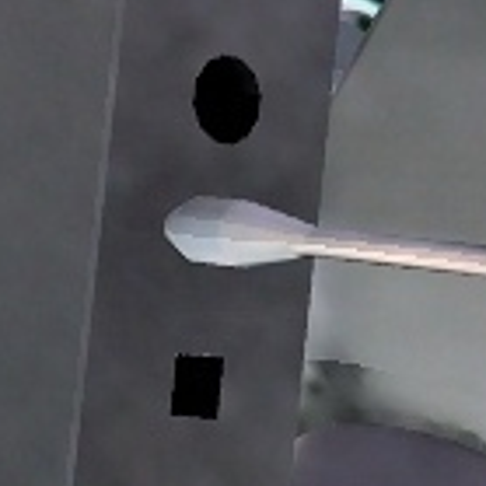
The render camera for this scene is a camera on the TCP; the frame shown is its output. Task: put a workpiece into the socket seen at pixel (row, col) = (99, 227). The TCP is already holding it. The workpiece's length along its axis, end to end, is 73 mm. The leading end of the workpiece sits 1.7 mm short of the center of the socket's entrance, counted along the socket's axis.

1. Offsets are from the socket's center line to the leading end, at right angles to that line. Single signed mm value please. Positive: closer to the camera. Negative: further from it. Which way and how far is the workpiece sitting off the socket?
6.0
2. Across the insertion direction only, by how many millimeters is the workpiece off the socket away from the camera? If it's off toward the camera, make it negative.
-6.0 mm
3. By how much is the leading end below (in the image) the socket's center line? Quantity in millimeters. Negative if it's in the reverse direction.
8.7
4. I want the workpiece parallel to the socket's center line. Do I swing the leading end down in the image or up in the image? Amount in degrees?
3° down
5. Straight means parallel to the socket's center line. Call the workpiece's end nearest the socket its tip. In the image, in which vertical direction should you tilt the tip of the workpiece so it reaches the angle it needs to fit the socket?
Down
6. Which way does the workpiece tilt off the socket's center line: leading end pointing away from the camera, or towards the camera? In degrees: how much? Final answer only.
2° away
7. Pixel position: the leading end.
(177,226)
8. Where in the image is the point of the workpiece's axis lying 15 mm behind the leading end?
(324,243)
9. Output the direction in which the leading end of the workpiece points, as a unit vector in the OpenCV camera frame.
[-0.71, -0.09, 0.70]
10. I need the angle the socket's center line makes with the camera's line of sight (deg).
42
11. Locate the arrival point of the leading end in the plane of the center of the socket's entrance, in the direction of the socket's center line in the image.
(161,225)
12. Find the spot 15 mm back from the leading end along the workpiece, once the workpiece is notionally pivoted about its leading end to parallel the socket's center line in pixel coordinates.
(330,231)
